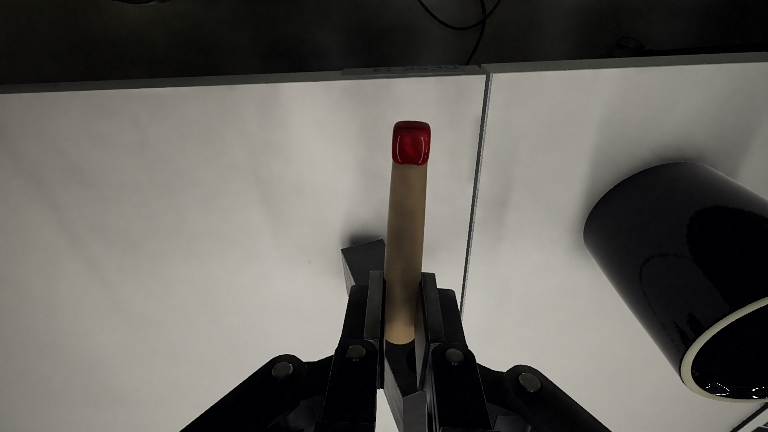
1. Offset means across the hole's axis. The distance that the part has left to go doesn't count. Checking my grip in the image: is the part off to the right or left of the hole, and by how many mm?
Left, 10.4 mm

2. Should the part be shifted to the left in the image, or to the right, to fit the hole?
It should be shifted to the right.

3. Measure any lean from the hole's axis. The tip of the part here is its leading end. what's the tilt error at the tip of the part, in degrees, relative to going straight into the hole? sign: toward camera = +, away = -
+5.0°

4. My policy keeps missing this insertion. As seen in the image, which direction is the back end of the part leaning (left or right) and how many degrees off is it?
Right, 3.6 degrees

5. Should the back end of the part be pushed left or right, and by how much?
Left, 3.6°

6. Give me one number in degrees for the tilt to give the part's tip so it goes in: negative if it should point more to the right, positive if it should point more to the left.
-3.6°

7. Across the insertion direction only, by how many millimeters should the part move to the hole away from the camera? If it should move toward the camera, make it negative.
+4.5 mm

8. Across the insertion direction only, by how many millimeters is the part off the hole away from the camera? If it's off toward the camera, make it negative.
-4.5 mm
